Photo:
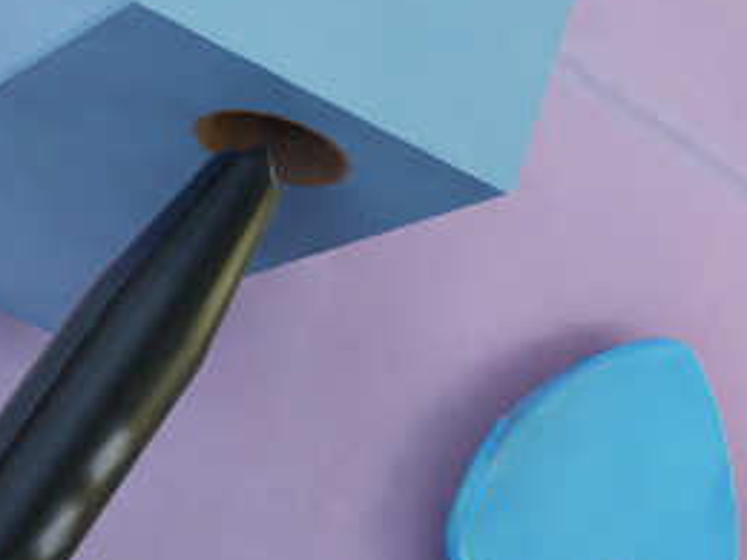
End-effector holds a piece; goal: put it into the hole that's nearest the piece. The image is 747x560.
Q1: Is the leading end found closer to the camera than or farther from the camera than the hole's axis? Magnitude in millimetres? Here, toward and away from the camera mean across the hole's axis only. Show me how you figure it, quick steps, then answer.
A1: Leading end at [267, 145], hole at [270, 148]
Gap along the axis ≈ 2.3 mm
Pushed straight in, it lands at [276, 118]
Its miss has a component of 30.1 px closer to the camera
Scale that way ≈ 5.08 px/mm
Offset = 30.1 / 5.08 = 5.9 mm
Answer: Closer, 5.9 mm

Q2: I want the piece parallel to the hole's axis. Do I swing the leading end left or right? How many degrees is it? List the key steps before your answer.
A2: Leading end at [267, 145]
30 mm back along its center line: [41, 473]
If it were straight, that would be at [140, 517]
The difference has a component of 108.5 px left
At about 13.96 px/mm, that's 108.5 / 13.96 = 7.8 mm
Its tail end leans asin(7.8 / 30) = 15° that way, so its leading end points right
Answer: Left, 15 deg

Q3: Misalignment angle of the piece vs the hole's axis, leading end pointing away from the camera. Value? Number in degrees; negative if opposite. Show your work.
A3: If it were straight, the piece would be seen about 68° from end-on
It's seen about 73° from end-on
Its tail end leans 73 - 68 = 5° farther from the camera, so its leading end points closer to the camera
Answer: -5
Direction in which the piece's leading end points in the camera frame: [0.57, -0.81, 0.13]
